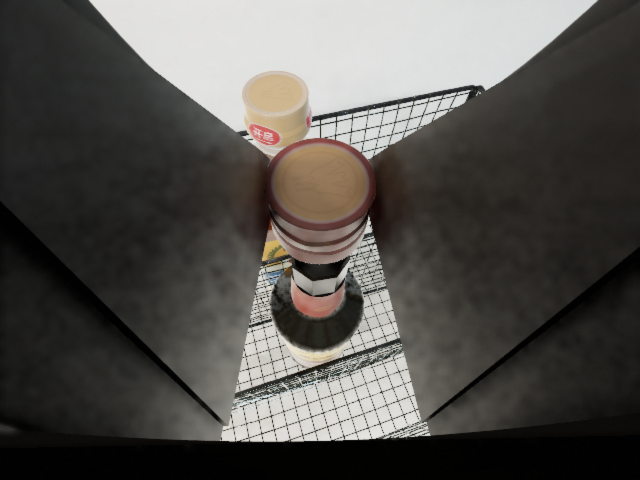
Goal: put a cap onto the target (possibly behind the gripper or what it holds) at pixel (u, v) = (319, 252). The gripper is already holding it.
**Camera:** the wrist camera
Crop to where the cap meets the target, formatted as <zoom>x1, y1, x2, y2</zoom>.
<zoom>220, 160, 410, 350</zoom>
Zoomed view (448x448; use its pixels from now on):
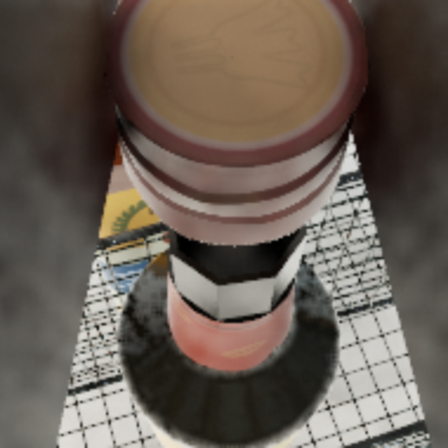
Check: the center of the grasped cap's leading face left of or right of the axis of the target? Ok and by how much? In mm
left, 1 mm
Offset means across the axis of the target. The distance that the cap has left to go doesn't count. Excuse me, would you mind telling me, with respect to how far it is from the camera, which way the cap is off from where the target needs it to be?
Too near the camera
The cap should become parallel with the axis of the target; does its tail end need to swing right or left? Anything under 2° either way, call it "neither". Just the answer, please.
neither
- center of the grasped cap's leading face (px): (234, 149)
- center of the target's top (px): (235, 216)
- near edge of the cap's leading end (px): (230, 250)
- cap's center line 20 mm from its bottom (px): (235, 69)
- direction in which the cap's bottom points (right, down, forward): [-0.01, 0.44, 0.90]
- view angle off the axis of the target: 25°
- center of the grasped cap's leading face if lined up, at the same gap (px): (238, 134)
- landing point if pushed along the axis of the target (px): (231, 229)
